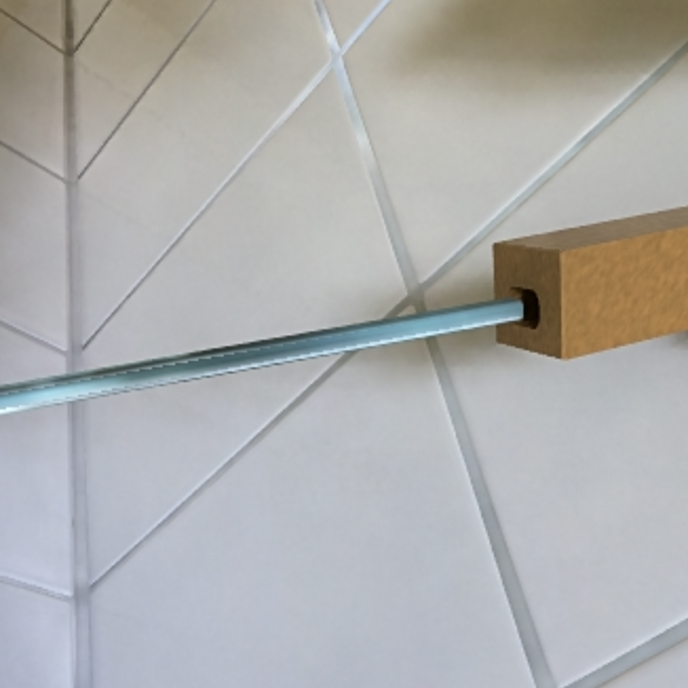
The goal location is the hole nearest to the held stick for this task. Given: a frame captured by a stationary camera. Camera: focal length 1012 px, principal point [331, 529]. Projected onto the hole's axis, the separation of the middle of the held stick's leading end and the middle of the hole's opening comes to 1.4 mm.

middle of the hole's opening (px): [523, 307]
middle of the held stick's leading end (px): [514, 308]
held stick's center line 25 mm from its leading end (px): [338, 340]
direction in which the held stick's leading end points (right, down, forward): [0.92, -0.22, 0.33]
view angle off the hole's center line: 55 degrees
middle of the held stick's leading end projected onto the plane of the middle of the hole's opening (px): [523, 306]
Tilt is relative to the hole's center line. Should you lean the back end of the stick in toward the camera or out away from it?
toward
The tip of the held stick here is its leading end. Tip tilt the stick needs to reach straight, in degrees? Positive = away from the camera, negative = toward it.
+3°
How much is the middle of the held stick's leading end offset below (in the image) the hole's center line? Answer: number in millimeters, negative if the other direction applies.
-0.1
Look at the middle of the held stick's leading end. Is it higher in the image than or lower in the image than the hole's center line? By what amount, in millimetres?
0.1 mm higher
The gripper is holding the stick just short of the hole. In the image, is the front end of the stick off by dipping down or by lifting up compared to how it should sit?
down
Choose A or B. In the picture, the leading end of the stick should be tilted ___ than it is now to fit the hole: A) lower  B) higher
B
